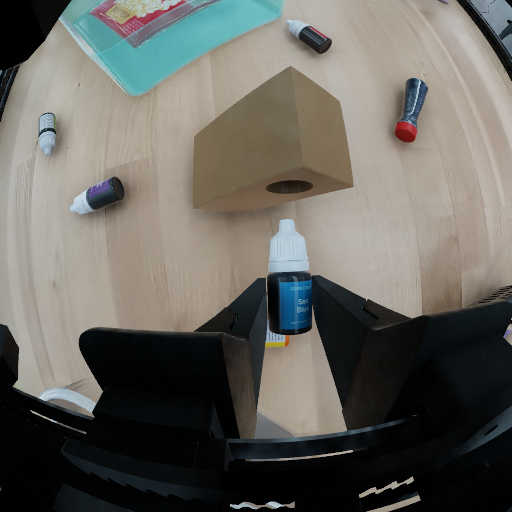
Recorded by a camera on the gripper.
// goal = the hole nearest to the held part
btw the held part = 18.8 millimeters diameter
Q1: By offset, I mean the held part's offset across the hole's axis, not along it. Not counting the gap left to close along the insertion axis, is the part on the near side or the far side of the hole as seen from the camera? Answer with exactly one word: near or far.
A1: near
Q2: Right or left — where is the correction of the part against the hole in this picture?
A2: Right
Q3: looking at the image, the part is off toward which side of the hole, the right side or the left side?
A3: the left side
